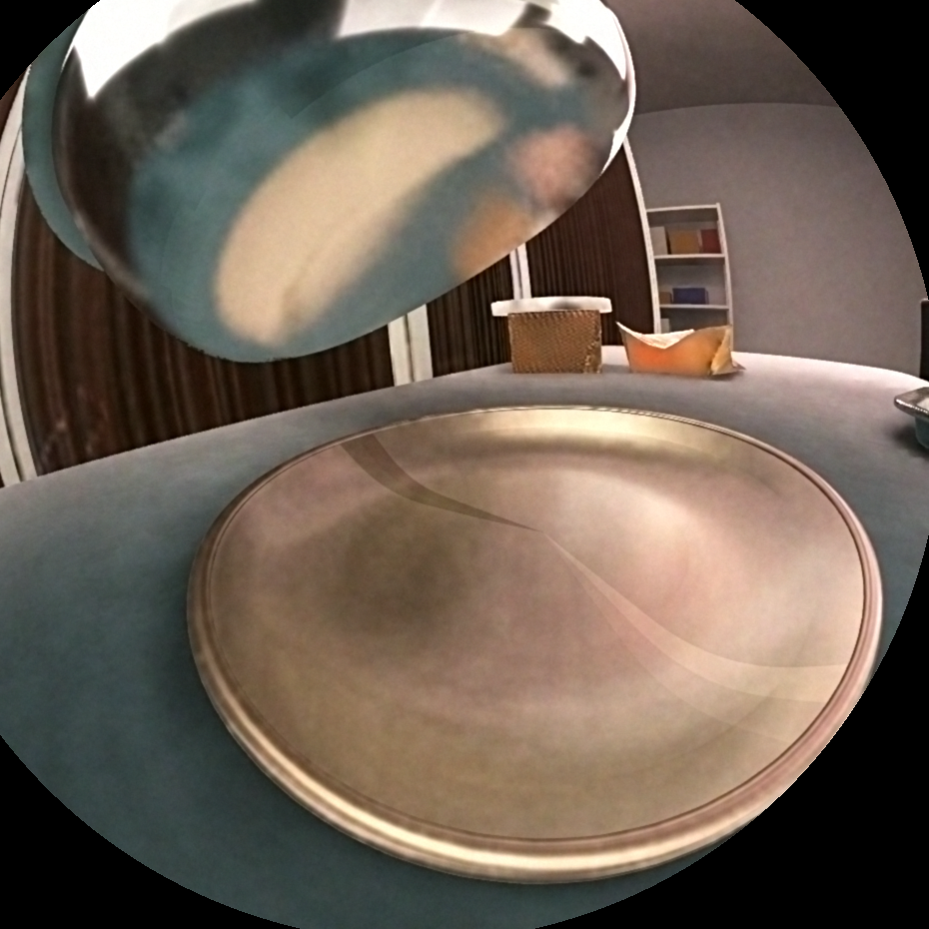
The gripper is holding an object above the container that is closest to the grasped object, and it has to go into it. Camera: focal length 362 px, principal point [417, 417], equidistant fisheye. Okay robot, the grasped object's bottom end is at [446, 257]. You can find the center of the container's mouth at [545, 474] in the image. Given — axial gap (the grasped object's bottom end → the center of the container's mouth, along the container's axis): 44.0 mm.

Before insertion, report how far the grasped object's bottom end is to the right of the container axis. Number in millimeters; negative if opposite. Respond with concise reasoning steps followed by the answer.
Lower end at [446, 257], container at [545, 474]
Gap along the axis ≈ 44.0 mm
Pushed straight in, it lands at [463, 479]
Its miss has a component of 83.1 px left
Scale that way ≈ 4.85 px/mm
Offset = 83.1 / 4.85 = 17.1 mm
=> -17.1
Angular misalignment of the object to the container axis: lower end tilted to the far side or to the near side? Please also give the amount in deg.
near side, 1 degree
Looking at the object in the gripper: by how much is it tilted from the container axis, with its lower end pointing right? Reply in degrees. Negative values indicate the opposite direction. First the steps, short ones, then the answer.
Lower end at [446, 257]
30 mm back along its center line: [369, 149]
If it were straight, that would be at [430, 124]
The difference has a component of 64.3 px left
At about 4.81 px/mm, that's 64.3 / 4.81 = 13.4 mm
Its back end leans asin(13.4 / 30) = 27° that way, so its lower end points right
=> 27
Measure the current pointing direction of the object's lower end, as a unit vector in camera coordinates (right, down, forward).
[0.51, 0.85, 0.09]
